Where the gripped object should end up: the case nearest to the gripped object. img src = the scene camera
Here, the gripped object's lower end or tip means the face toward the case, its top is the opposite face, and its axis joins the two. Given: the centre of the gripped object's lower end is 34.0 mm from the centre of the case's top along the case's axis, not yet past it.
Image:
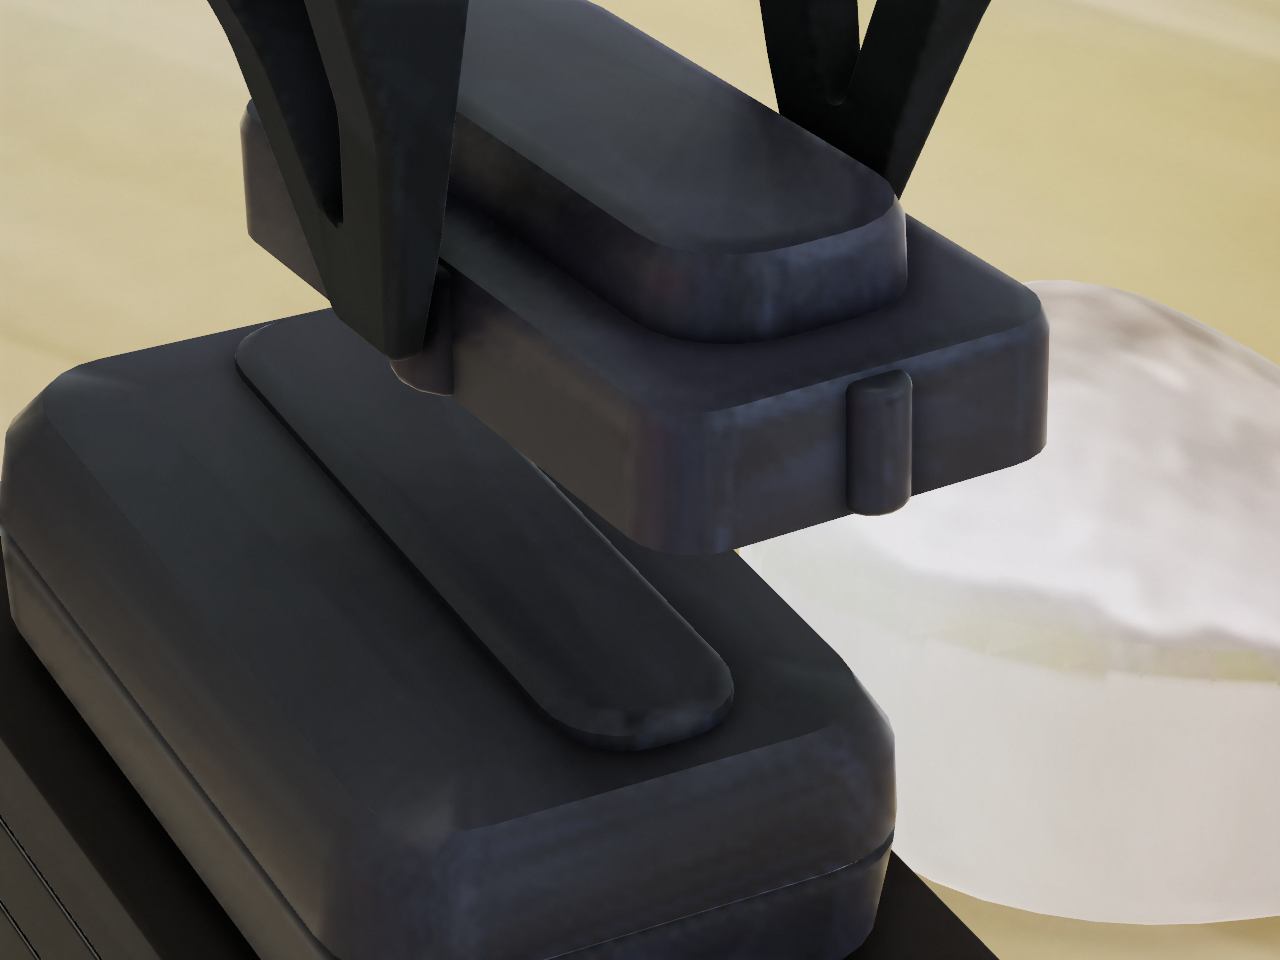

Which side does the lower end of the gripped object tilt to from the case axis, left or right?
Right
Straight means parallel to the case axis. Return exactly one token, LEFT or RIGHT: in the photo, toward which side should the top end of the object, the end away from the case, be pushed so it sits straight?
RIGHT
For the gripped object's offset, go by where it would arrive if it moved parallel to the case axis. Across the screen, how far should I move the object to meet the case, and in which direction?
16.4 mm to the left
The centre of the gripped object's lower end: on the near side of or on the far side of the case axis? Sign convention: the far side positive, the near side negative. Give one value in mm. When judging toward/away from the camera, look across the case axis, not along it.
-16.3
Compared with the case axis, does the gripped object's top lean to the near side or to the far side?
Far side
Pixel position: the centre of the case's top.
(471, 497)
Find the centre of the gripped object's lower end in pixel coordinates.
(624, 325)
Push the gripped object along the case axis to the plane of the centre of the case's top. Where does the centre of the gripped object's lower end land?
(607, 581)
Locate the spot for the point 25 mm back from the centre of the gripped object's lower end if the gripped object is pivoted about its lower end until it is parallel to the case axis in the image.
(636, 123)
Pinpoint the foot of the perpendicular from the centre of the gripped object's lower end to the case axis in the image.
(481, 245)
